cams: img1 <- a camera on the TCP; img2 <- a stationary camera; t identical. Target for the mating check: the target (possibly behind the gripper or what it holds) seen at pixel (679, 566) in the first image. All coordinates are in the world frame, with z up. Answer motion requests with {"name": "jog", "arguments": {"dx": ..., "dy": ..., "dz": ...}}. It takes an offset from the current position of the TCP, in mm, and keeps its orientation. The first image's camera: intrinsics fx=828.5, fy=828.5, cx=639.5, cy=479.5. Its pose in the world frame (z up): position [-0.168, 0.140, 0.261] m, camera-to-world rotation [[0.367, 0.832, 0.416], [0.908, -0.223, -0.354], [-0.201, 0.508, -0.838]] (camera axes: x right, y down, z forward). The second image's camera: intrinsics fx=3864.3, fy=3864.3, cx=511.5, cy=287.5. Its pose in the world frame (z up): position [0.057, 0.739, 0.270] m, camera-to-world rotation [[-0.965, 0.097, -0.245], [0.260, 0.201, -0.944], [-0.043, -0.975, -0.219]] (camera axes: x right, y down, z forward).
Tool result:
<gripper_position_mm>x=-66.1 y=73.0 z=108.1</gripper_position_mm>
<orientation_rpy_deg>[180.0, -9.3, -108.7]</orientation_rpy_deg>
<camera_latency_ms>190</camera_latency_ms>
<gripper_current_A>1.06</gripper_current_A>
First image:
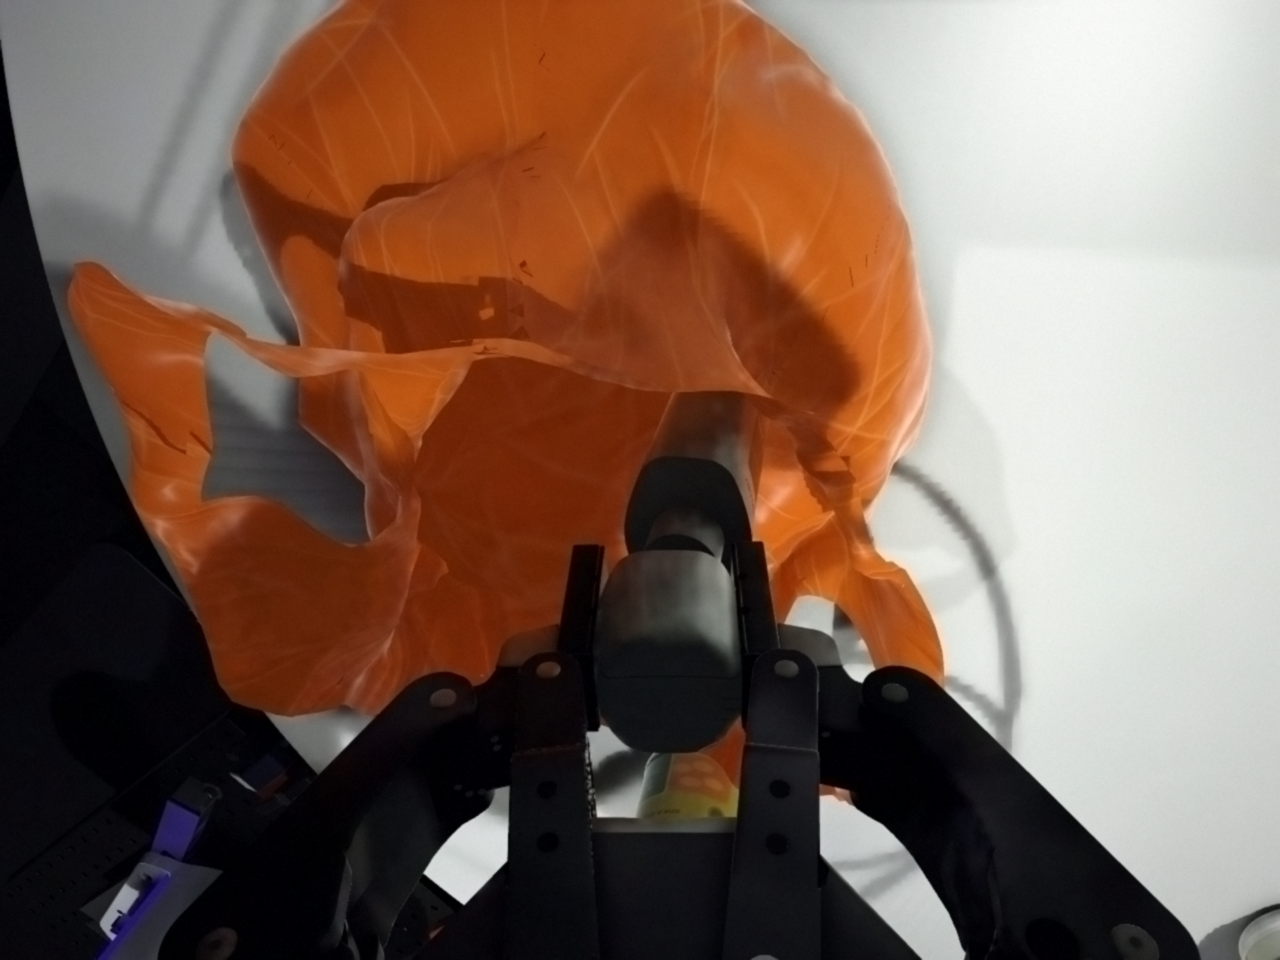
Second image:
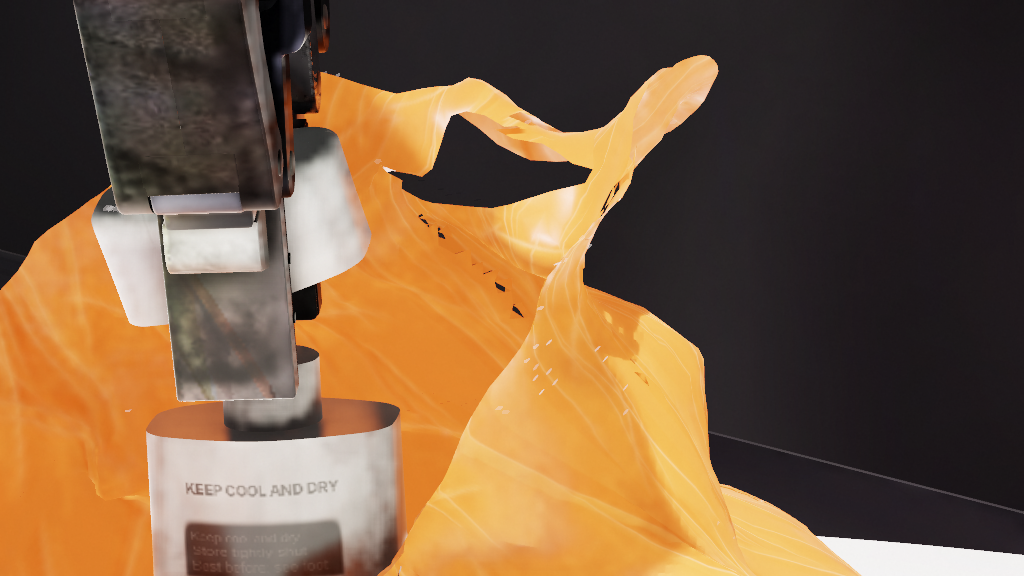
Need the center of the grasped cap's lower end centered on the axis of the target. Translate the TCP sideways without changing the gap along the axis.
{"name": "jog", "arguments": {"dx": -2.6, "dy": 0.6, "dz": 0.0}}

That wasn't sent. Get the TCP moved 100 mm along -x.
{"name": "jog", "arguments": {"dx": -100.0, "dy": 0.0, "dz": 0.0}}
